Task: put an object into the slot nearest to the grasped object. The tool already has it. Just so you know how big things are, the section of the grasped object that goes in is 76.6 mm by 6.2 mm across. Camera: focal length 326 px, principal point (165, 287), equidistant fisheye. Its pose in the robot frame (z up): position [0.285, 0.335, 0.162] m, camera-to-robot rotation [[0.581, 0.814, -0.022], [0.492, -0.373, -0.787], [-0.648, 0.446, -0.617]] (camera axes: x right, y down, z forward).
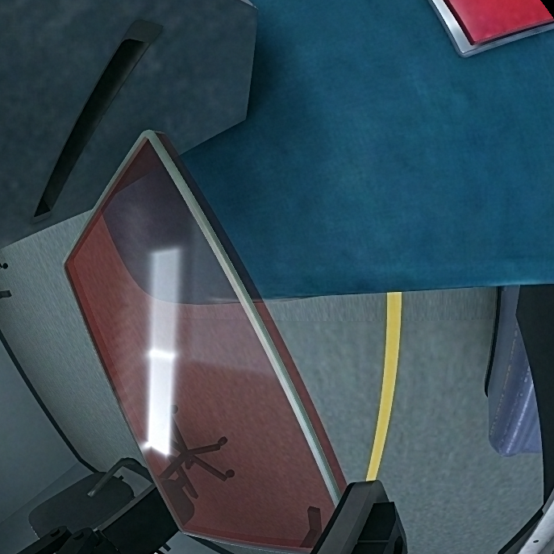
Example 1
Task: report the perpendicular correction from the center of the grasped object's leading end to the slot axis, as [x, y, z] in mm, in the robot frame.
[1.2, 18.0, 8.6]

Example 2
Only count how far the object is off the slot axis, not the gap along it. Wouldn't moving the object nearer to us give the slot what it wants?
Yes

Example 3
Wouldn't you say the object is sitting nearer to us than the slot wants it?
No

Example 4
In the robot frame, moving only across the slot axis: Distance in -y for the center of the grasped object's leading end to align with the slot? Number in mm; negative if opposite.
-18.0

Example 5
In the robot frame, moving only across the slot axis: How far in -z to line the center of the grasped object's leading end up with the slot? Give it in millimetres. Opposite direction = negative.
-8.6

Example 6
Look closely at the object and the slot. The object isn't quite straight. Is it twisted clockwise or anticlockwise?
clockwise

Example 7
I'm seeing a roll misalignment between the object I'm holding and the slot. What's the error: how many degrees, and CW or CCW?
3° CW

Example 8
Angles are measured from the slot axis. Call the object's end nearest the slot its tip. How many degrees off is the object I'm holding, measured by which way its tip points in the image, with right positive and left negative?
8°

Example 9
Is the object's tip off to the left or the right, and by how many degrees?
The right, 8°

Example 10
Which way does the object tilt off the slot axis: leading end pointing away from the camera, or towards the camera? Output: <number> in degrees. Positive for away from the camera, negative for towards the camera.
14

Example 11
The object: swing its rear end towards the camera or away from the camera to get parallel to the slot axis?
Away

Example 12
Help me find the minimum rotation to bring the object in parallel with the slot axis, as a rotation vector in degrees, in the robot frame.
[1, 15, -6]
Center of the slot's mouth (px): (74, 147)
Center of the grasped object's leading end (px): (98, 208)
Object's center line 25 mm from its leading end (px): (126, 272)
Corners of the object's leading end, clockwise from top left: (142, 125), (160, 128), (73, 260), (60, 262)
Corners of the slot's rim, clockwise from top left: (124, 38), (151, 40), (51, 210), (33, 217)
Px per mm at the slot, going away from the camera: 1.5
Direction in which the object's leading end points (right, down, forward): [-0.42, -0.88, 0.21]
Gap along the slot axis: 14.5 mm
